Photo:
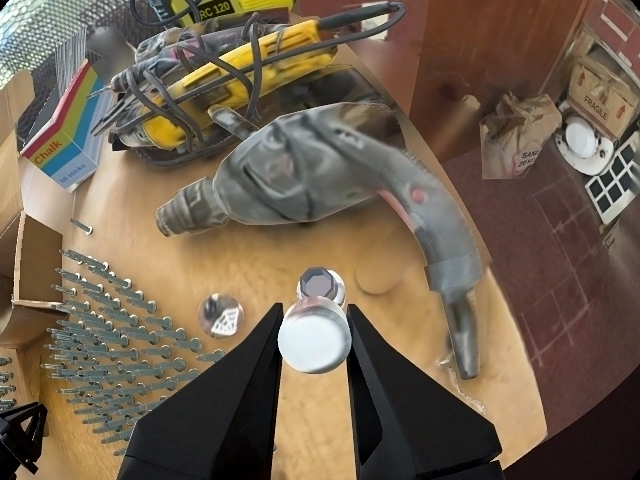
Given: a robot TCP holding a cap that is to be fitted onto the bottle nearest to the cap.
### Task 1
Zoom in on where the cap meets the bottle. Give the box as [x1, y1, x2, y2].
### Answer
[220, 240, 400, 420]
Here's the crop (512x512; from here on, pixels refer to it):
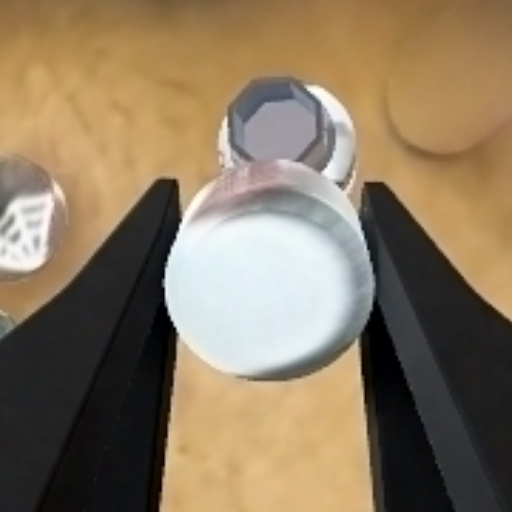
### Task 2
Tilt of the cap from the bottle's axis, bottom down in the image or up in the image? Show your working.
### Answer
Bottom at (271, 247)
20 mm back along its center line: (268, 294)
If it were straight, that would be at (252, 239)
The difference has a component of 54.6 px down in the image
At about 8.09 px/mm, that's 54.6 / 8.09 = 6.7 mm
Its tail end leans asin(6.7 / 20) = 20° that way, so its bottom points up in the image
=> Up
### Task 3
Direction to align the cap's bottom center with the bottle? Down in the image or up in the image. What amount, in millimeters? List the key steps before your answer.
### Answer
Bottom at (271, 247), bottle at (274, 122)
Gap along the axis ≈ 46.5 mm
Pushed straight on, it lands at (296, 259)
Its miss has a component of 137.3 px down in the image
Scale that way ≈ 4.71 px/mm
Offset = 137.3 / 4.71 = 29.2 mm
=> 29.2 mm up
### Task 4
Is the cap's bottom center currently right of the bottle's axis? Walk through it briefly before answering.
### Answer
Bottom at (271, 247), bottle at (274, 122)
Gap along the axis ≈ 46.5 mm
Pushed straight on, it lands at (296, 259)
Its miss has a component of 22.2 px right
Scale that way ≈ 4.78 px/mm
Offset = 22.2 / 4.78 = 4.6 mm
=> Yes
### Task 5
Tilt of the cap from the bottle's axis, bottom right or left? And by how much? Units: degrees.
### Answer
6° left
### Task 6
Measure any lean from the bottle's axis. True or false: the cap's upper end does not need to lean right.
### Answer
true
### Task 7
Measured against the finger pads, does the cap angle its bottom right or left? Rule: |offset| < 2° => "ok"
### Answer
ok
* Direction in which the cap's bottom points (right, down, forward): [0.00, 0.03, 1.00]
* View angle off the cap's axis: 17°
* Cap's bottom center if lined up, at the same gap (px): (242, 59)
